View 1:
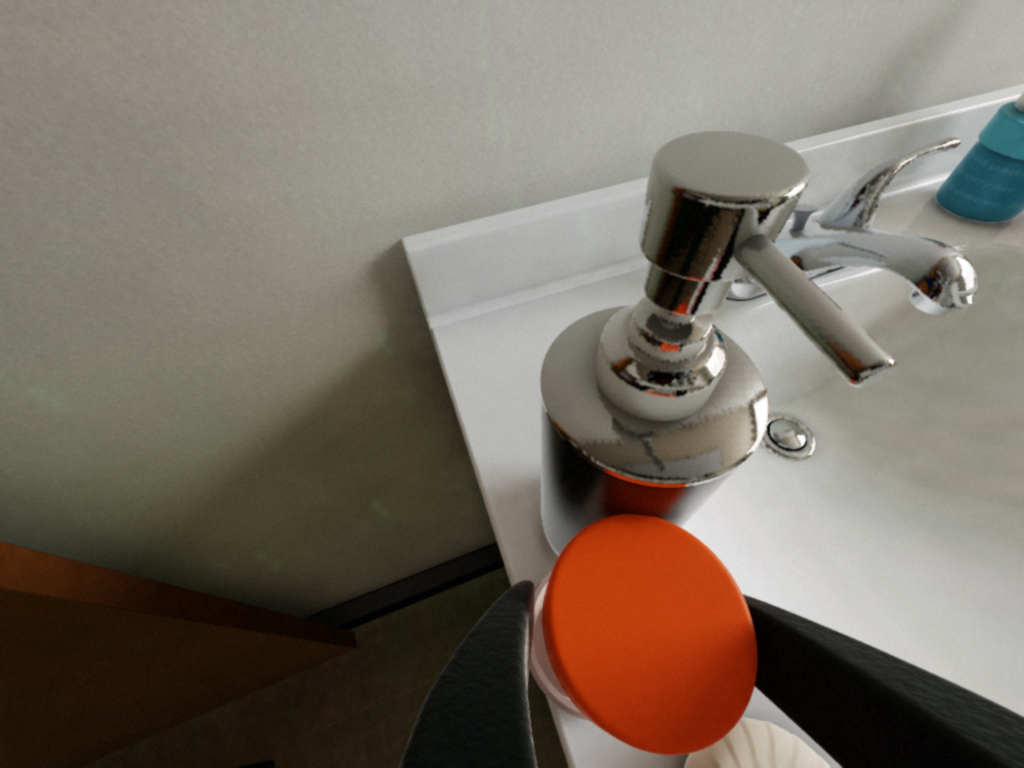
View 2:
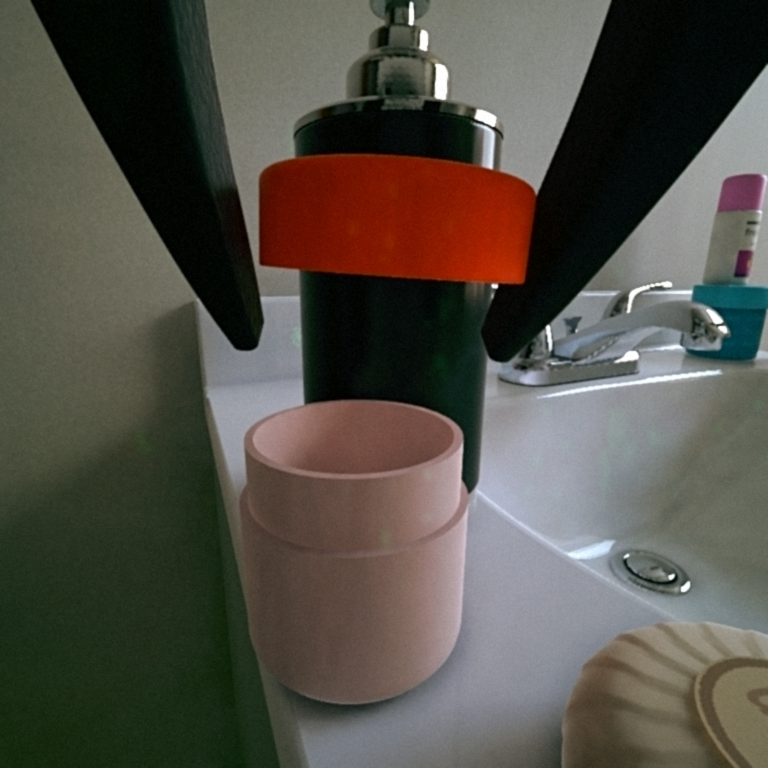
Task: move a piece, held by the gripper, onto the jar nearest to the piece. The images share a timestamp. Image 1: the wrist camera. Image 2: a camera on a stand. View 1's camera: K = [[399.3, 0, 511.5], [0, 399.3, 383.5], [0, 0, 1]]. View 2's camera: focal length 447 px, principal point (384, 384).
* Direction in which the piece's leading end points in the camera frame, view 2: [-0.07, 0.97, 0.25]
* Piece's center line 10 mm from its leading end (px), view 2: (395, 225)
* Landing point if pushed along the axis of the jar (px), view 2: (389, 431)
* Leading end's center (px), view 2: (391, 274)
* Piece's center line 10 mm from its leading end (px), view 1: (642, 618)
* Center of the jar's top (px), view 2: (355, 430)

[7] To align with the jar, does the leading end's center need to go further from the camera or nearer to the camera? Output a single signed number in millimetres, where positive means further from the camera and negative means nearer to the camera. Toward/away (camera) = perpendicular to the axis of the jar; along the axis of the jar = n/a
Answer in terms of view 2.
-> 0.7
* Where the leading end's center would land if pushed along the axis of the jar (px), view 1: (615, 633)
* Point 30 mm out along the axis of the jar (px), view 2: (354, 301)
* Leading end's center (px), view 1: (633, 622)

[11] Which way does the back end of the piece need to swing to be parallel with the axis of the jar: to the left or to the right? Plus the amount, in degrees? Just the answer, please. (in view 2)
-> 3° left
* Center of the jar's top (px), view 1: (593, 630)
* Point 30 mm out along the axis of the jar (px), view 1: (603, 620)

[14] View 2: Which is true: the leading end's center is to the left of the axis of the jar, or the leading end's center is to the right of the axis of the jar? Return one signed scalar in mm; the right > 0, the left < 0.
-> 8.1
